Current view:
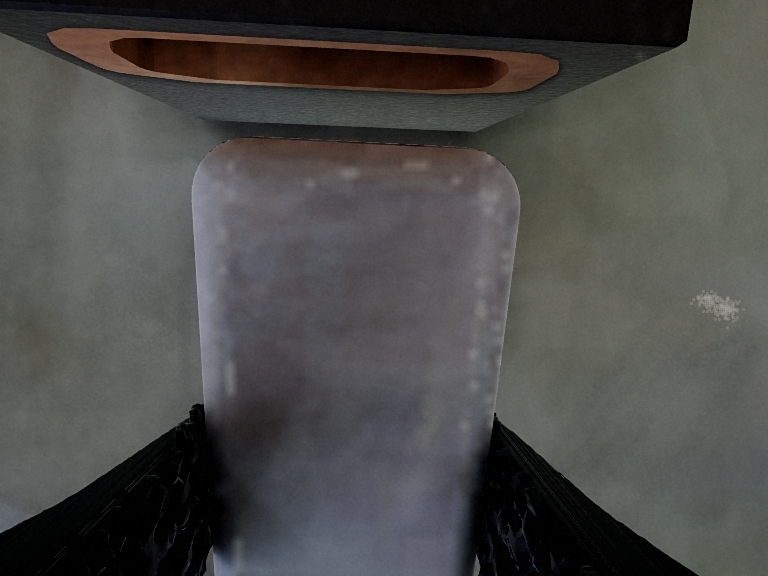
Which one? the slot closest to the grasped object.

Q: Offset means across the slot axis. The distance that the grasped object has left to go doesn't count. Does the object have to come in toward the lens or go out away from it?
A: in
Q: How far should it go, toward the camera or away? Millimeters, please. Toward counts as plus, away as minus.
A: +4.1 mm
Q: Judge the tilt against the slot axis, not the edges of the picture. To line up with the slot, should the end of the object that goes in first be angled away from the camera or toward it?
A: away
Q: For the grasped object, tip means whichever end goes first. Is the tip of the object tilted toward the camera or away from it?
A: toward
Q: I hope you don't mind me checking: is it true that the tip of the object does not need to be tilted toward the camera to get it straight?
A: Yes
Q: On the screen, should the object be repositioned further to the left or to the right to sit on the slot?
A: It should be repositioned further to the left.
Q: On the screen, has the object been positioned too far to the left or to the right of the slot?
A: It has been positioned too far to the right.
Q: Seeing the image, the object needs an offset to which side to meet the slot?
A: The left
